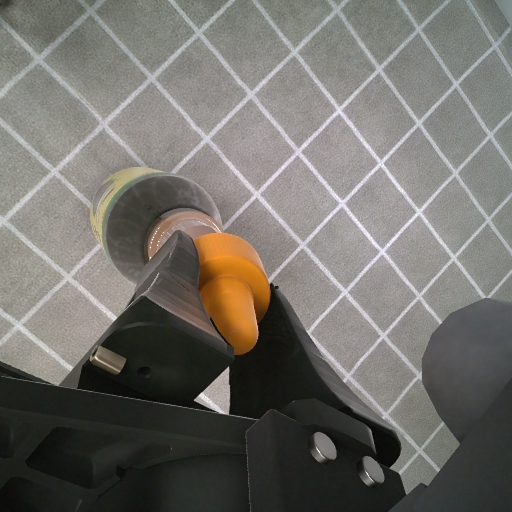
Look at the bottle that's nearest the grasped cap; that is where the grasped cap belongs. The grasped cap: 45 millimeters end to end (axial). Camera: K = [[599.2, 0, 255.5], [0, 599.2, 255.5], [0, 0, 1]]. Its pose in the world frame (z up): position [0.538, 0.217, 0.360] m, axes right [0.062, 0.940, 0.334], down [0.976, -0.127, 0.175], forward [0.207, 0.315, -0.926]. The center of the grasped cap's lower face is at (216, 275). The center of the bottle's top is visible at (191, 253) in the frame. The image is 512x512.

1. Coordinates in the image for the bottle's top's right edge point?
(223, 251)

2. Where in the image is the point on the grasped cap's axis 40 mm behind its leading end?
(237, 335)

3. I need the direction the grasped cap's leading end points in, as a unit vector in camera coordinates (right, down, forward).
[-0.21, -0.38, 0.90]

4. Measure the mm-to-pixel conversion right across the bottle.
2.5

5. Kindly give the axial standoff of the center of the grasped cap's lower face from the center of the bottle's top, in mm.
31.4 mm

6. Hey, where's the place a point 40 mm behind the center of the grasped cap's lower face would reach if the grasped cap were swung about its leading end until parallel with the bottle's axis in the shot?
(255, 305)

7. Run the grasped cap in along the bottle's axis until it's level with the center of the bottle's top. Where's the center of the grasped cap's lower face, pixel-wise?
(194, 258)

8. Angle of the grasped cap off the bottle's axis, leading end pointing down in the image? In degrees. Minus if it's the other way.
-12

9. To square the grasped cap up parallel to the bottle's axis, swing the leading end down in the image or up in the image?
Down

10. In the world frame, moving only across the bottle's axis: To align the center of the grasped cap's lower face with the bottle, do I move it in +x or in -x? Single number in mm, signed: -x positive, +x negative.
2.5

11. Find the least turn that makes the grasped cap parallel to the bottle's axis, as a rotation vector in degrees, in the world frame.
[-8, -12, 0]

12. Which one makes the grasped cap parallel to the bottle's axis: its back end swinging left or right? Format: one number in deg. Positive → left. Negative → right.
-7

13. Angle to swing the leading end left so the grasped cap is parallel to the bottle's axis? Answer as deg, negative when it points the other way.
7

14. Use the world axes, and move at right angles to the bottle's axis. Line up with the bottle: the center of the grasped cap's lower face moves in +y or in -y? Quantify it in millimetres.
-y, 0.9 mm

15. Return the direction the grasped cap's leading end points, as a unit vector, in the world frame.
[-0.20, 0.14, -0.97]

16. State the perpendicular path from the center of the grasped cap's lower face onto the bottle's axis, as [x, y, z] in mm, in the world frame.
[-2.5, -0.9, 0.0]

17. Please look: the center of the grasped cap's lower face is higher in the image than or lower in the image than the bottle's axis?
Lower

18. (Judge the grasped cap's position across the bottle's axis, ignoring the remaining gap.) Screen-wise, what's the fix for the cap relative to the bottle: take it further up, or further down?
Take it further up on the screen.

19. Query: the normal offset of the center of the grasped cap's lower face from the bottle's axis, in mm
2.6 mm
